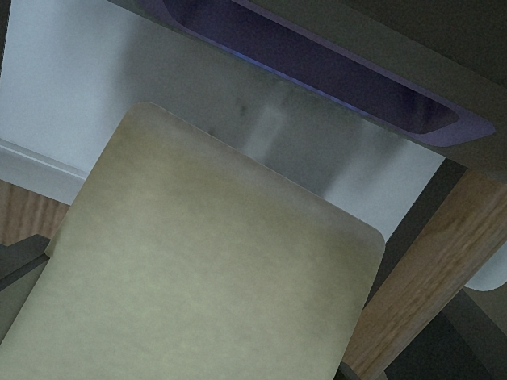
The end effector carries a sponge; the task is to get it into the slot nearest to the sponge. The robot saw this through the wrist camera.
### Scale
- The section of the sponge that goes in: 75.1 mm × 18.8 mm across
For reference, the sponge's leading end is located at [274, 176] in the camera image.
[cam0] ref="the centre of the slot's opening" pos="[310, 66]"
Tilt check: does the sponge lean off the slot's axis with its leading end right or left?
right
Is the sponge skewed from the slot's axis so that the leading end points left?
no
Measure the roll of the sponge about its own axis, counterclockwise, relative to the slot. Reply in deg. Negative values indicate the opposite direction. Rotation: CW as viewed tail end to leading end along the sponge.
-5
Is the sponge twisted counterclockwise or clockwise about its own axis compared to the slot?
clockwise
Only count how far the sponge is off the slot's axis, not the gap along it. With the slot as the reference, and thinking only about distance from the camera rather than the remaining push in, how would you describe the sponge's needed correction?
Closer to the camera
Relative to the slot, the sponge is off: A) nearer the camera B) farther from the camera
B
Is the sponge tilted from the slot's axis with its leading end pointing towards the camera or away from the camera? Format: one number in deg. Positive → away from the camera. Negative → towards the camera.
10
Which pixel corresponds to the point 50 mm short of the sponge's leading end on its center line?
[185, 362]
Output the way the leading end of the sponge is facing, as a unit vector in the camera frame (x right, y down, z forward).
[0.43, -0.89, 0.16]
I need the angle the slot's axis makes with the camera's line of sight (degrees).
66°
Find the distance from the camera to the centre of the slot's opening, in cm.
8.4 cm
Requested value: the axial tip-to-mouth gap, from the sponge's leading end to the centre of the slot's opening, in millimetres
27.8 mm
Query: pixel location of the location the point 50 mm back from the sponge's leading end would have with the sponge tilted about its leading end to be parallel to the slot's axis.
[204, 353]
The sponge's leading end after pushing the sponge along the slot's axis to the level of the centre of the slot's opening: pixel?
[313, 78]
